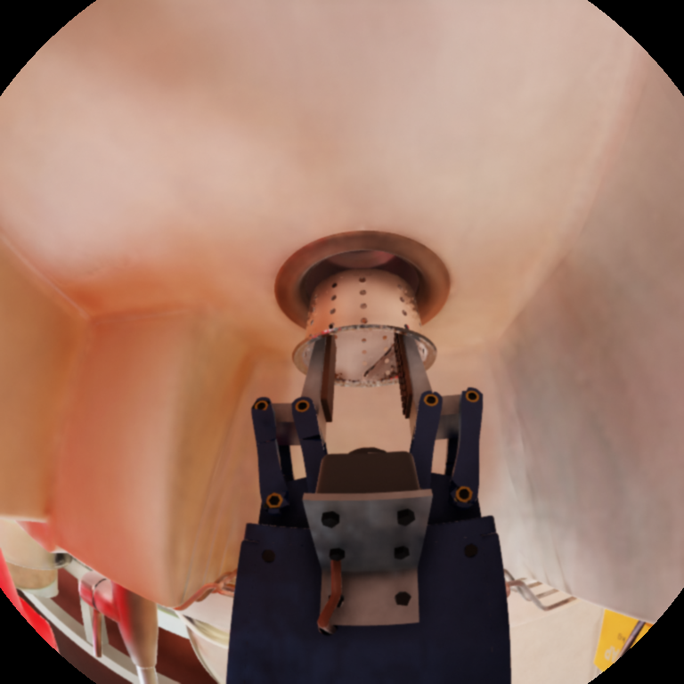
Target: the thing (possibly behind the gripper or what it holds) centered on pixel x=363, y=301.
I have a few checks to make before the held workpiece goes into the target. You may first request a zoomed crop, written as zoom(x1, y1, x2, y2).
zoom(260, 150, 540, 430)
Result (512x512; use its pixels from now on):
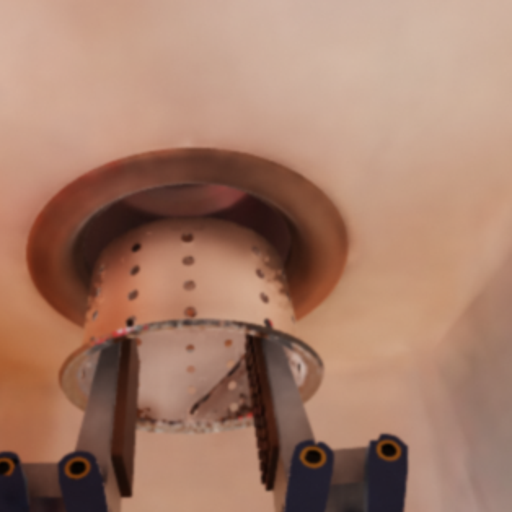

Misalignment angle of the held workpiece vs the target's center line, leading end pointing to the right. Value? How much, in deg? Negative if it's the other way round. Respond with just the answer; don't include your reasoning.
0

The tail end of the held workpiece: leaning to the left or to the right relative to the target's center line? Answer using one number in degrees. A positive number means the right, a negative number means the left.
0

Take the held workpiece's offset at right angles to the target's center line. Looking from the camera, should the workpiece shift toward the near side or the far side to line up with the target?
Far side

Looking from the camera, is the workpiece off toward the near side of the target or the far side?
Near side
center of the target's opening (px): [188, 277]
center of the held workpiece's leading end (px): [188, 276]
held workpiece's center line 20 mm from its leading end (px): [190, 326]
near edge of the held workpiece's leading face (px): [185, 212]
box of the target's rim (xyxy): [58, 185, 317, 340]
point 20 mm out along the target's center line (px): [190, 325]
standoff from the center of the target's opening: 3.8 mm
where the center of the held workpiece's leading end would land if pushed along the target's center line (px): [187, 267]
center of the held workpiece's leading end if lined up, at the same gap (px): [188, 285]
